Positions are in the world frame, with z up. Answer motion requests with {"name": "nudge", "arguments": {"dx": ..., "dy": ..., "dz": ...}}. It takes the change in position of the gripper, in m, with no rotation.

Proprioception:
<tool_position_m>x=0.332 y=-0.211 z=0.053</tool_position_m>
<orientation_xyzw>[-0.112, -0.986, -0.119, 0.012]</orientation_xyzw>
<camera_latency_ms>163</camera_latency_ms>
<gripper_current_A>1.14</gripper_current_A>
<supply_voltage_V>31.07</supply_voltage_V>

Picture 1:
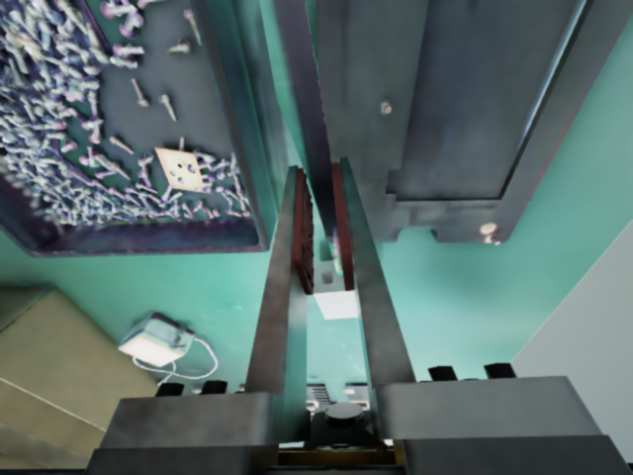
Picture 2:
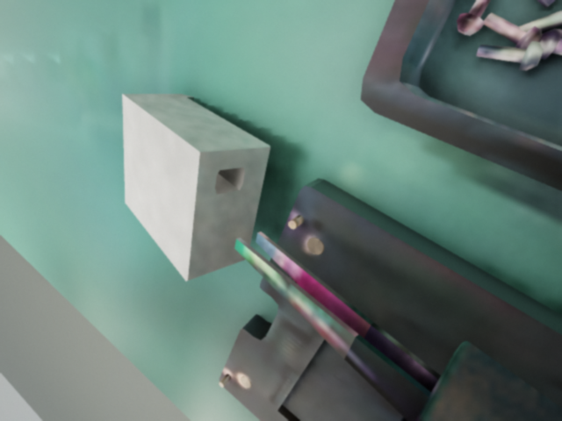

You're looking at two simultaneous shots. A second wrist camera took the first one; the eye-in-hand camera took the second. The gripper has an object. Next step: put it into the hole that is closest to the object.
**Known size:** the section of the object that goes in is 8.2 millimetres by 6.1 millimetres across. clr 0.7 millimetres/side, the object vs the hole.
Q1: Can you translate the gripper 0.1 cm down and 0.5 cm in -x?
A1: {"name": "nudge", "arguments": {"dx": -0.005, "dy": 0.000, "dz": -0.001}}

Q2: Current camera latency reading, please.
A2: 163 ms
